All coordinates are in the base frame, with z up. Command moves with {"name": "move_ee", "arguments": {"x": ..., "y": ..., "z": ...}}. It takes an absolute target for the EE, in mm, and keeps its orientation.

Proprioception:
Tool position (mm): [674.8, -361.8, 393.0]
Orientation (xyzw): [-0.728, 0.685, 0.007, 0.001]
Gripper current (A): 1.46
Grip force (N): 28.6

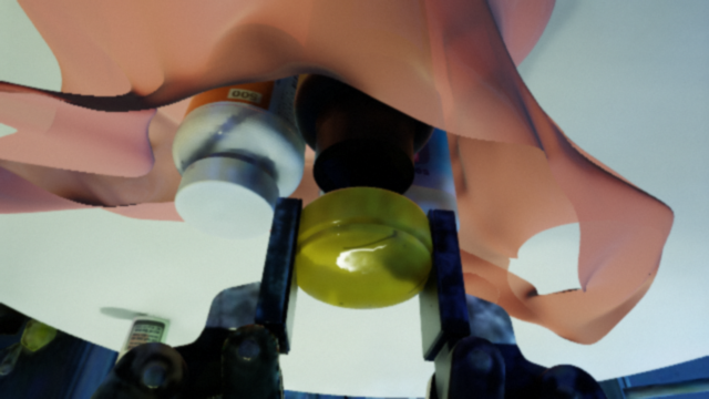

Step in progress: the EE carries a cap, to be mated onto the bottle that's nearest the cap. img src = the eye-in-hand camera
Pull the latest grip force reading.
28.6 N
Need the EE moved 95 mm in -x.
{"name": "move_ee", "arguments": {"x": 579.8, "y": -361.8, "z": 393.0}}
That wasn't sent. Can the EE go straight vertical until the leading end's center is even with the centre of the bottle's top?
{"name": "move_ee", "arguments": {"x": 674.8, "y": -361.8, "z": 375.7}}
